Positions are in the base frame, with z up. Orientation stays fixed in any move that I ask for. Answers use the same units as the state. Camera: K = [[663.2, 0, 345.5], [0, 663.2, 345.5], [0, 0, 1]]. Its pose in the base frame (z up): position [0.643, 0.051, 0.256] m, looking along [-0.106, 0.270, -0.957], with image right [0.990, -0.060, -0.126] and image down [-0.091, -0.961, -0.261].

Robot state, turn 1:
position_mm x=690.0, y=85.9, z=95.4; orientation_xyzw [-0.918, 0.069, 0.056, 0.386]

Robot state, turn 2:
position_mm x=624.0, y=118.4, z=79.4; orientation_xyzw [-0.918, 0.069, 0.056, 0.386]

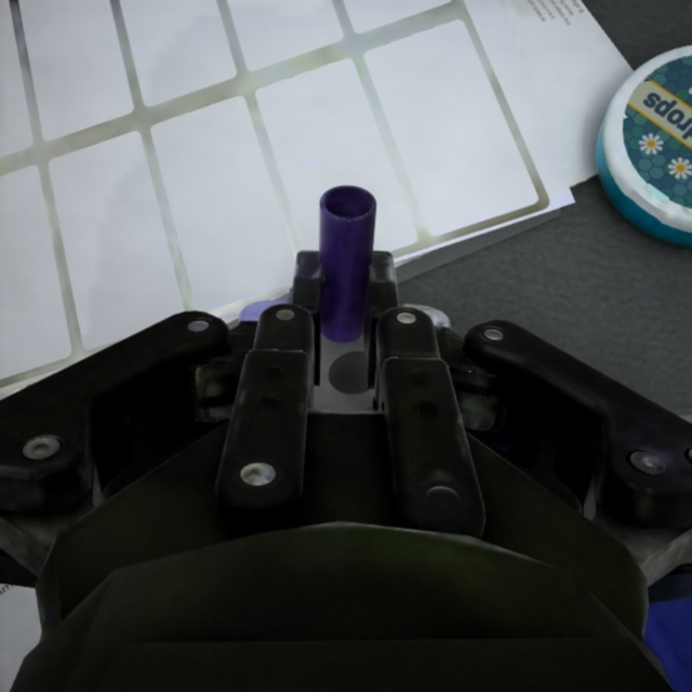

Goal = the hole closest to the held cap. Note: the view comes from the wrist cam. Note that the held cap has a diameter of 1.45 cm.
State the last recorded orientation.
[-0.918, 0.069, 0.056, 0.386]
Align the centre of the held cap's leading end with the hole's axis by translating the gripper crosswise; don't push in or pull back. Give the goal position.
x=625.4, y=114.8, z=81.1
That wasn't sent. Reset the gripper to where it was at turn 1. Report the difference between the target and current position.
x=66.0, y=-32.5, z=16.0
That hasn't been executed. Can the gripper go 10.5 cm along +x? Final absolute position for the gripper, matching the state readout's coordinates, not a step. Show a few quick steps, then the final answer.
Now at x=624.0, y=118.4, z=79.4
Move by x=105.0, y=0.0, z=0.0
x: 624.0 + 105.0 = 729.0
y: 118.4 + 0.0 = 118.4
z: 79.4 + 0.0 = 79.4
Answer: x=729.0, y=118.4, z=79.4
